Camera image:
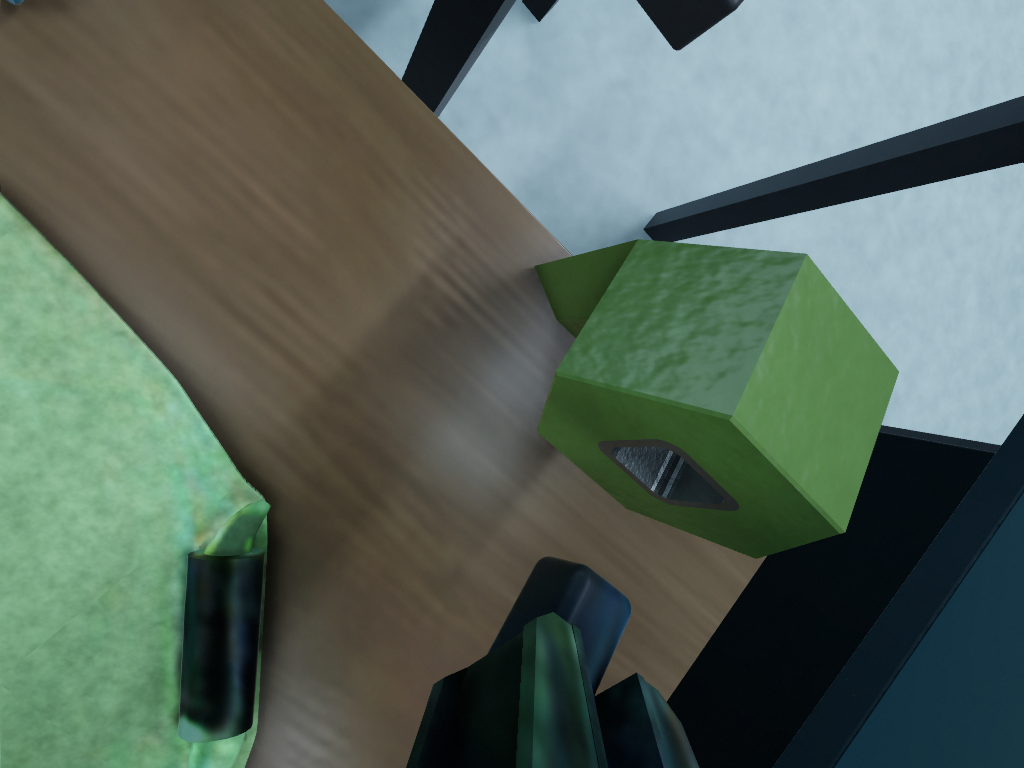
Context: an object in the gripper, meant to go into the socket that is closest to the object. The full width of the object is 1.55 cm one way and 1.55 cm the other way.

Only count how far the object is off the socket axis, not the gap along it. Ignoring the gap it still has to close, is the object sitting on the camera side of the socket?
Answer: Yes
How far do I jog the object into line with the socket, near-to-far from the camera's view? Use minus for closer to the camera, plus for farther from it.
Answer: +5 mm
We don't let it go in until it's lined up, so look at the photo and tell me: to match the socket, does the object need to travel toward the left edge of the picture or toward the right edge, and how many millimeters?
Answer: Toward the right edge, 4 mm
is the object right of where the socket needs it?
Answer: no
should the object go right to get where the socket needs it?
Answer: yes
